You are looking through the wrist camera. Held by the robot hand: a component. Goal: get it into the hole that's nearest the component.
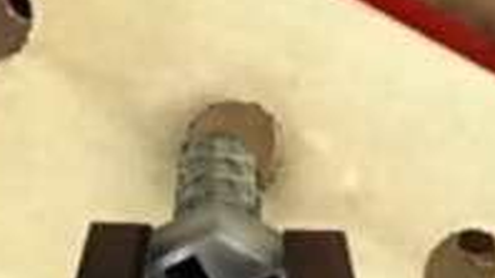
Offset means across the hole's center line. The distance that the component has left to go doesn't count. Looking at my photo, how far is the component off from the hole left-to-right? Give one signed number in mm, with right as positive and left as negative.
-2 mm
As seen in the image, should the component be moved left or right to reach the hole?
Right
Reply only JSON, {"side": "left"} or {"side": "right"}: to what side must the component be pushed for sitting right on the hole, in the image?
{"side": "right"}
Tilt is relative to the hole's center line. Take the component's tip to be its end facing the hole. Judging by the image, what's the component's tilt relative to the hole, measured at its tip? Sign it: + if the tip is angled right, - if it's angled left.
4°
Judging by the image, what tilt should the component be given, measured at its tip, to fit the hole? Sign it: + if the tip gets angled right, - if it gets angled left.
-4°
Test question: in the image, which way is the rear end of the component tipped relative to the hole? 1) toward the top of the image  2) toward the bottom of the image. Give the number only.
2
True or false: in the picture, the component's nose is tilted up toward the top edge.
True
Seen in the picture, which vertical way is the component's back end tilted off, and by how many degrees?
Down, 11°
